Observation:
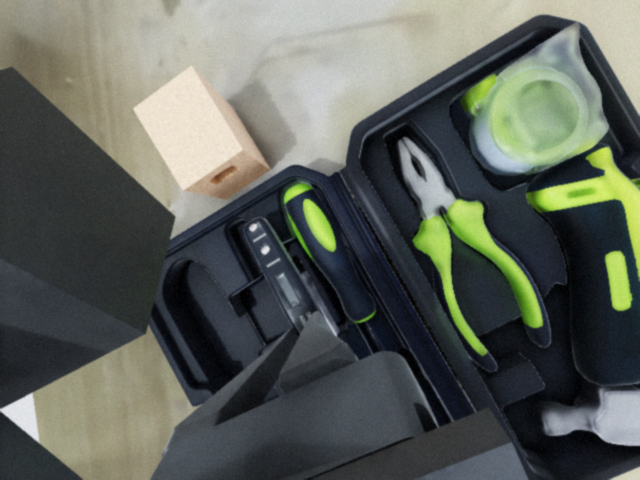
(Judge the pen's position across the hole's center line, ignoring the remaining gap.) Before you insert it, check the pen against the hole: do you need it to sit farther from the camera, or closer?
Farther

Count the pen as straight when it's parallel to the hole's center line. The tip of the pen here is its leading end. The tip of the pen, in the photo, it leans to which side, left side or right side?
right

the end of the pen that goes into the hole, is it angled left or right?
right

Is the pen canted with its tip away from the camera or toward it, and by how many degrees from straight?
Tip away from the camera, 8°
